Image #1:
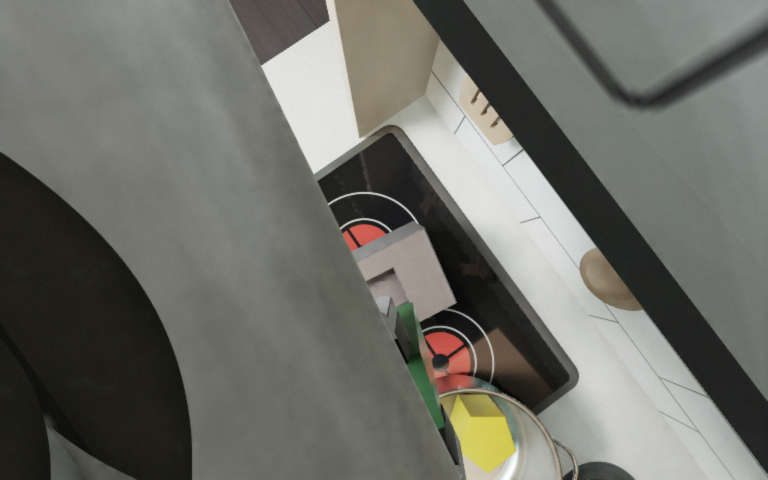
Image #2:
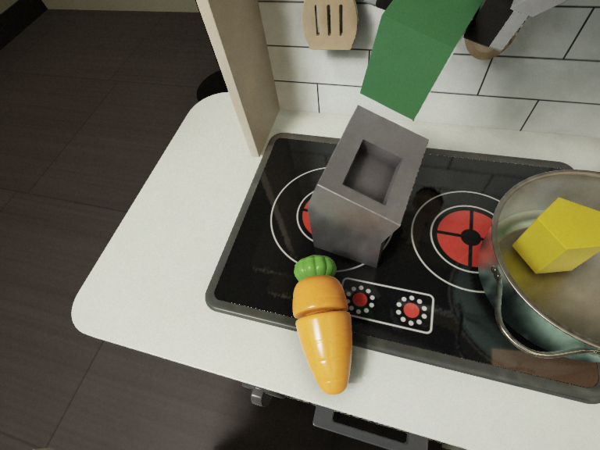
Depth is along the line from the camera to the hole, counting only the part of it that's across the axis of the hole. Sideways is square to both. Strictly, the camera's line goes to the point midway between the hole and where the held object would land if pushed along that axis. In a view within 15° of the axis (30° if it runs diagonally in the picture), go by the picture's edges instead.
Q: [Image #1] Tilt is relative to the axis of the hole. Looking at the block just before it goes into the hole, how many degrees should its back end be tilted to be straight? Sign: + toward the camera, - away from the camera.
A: -5°

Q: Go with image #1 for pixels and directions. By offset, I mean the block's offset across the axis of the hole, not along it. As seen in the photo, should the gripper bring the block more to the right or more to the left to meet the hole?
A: It should bring it more to the right.

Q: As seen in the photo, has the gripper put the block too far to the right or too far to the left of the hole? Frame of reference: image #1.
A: It has put it too far to the left.

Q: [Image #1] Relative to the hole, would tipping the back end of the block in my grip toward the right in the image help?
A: Yes

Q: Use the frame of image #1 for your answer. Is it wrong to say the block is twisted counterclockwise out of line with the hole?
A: Yes

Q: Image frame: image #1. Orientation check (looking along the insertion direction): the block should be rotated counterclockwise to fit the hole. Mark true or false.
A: True

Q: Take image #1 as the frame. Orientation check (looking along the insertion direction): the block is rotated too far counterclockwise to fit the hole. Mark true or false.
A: False

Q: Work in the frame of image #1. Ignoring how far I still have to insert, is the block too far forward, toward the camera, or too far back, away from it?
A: It's too far forward.

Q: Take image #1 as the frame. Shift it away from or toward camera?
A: Away

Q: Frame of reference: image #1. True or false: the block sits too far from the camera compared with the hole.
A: False
